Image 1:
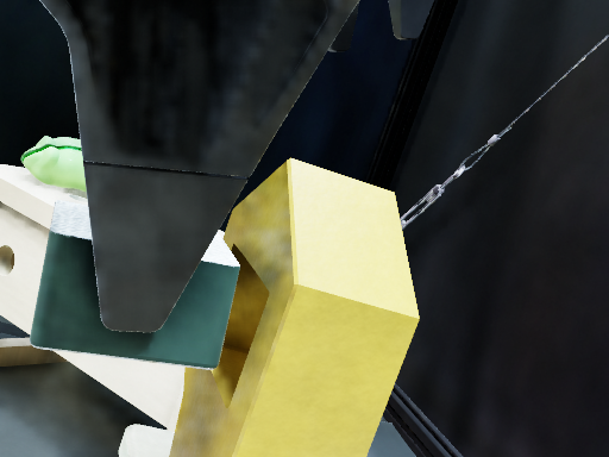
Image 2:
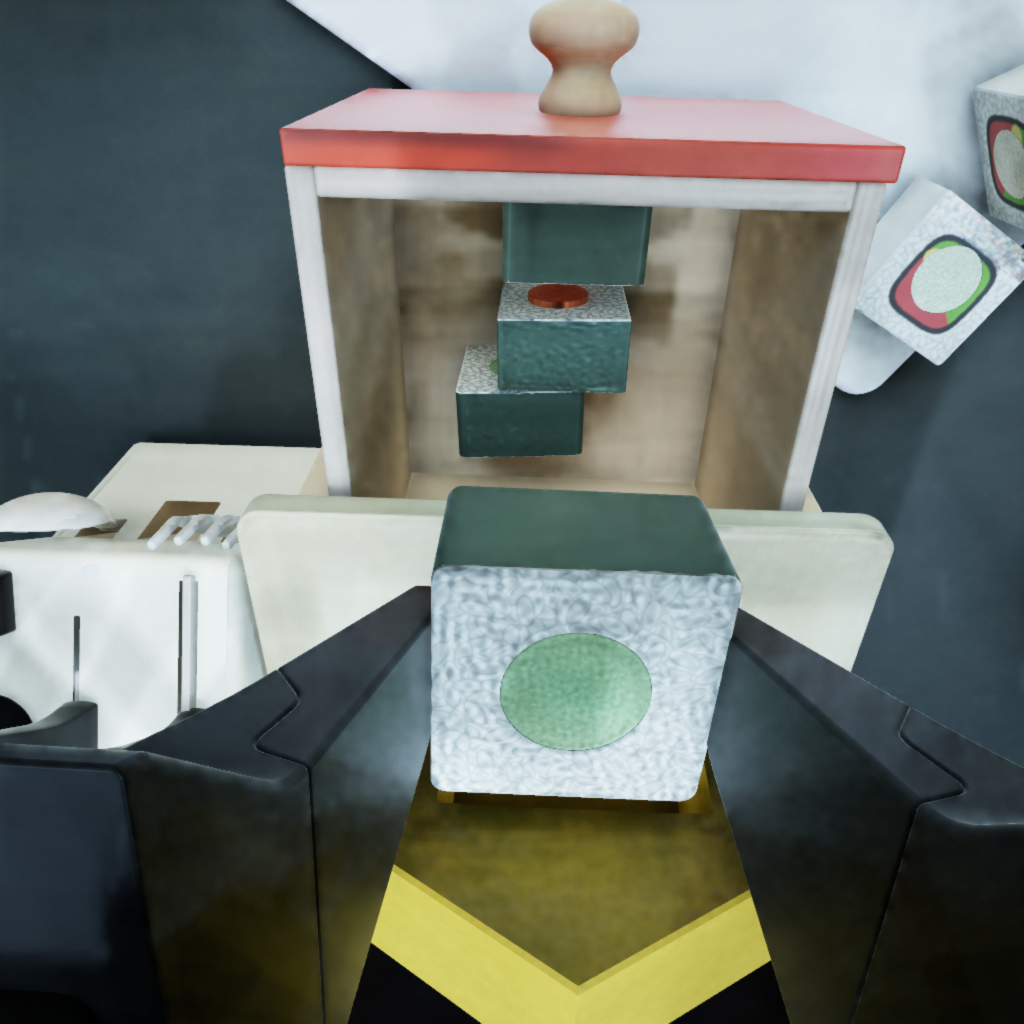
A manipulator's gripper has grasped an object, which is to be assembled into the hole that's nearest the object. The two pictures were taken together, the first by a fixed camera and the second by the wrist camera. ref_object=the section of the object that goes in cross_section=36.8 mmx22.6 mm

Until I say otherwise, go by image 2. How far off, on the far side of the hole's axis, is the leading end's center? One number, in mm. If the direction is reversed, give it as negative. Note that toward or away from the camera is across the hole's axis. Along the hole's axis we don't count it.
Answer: -5.2
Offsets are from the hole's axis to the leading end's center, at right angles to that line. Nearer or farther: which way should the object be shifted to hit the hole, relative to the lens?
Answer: Farther
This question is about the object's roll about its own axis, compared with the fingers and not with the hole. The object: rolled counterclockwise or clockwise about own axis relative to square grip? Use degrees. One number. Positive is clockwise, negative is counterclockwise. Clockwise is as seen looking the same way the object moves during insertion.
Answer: -1
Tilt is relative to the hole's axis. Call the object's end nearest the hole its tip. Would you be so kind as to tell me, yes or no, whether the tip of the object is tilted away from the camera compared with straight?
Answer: No
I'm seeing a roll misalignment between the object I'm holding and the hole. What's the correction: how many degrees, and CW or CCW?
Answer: 2° CW
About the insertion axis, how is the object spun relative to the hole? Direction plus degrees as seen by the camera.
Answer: CCW 2°
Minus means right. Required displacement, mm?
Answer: -1.9 mm
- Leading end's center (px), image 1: (219,295)
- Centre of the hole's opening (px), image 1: (231,319)
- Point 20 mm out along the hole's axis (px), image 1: (143,296)
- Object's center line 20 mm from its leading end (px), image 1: (126,280)
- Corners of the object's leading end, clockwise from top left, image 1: (217,230), (244,267), (220,372), (198,318)
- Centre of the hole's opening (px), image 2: (572,737)
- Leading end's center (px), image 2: (560,742)
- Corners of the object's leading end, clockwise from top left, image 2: (447,689), (667,698), (693,803), (432,793)
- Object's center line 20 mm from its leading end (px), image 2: (569,633)
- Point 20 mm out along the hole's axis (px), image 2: (580,645)
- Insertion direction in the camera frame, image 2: [-0.01, 0.83, 0.55]
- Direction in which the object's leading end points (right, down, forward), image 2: [-0.04, 0.89, 0.45]
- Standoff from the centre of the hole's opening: 4.9 mm
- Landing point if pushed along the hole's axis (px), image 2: (558,763)
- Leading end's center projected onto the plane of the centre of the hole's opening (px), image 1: (240,301)
